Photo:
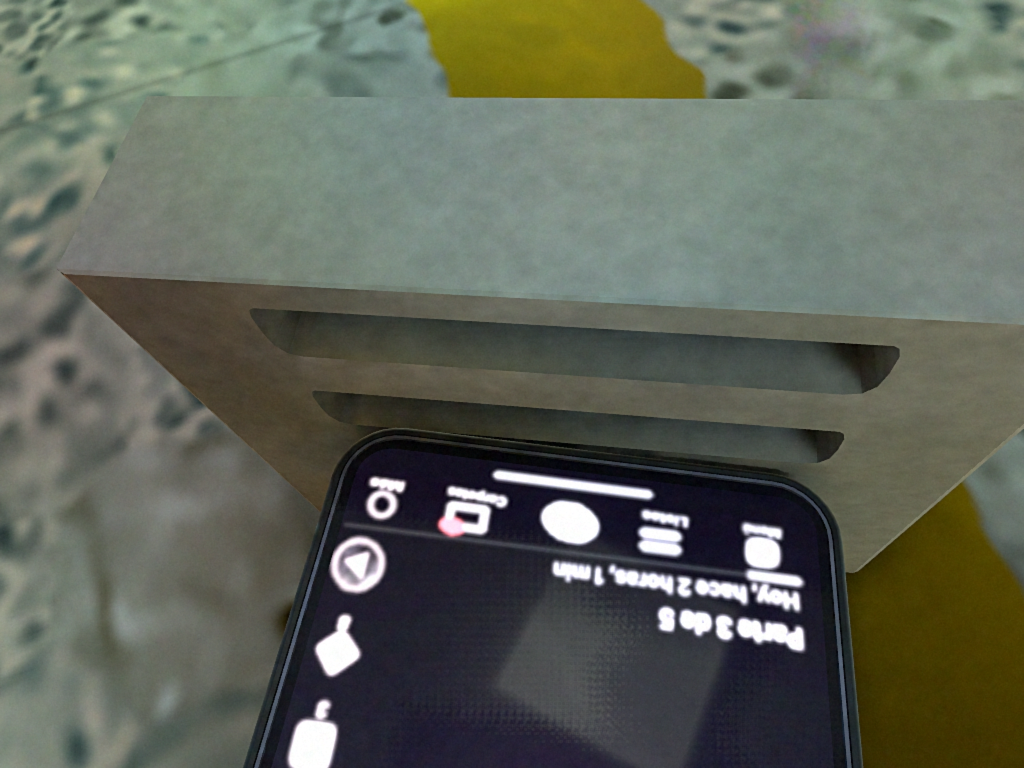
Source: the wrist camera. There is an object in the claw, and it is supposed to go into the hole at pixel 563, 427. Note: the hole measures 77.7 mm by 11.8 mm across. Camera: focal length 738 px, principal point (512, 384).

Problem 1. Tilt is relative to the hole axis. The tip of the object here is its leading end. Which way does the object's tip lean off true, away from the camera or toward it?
Away

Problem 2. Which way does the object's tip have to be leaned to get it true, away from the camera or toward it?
Toward

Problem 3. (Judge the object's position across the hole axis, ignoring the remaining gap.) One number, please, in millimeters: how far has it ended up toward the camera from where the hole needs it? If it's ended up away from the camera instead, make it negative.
-10 mm

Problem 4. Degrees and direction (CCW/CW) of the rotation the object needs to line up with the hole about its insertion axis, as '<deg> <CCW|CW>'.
5 CCW

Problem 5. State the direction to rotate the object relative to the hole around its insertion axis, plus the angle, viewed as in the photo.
counterclockwise, 5°

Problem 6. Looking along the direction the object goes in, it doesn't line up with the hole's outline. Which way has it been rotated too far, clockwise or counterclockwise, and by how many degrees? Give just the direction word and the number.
clockwise 5

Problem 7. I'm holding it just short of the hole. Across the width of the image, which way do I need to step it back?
To the left.

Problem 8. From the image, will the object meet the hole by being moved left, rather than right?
Yes

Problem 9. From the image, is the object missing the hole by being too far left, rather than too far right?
No
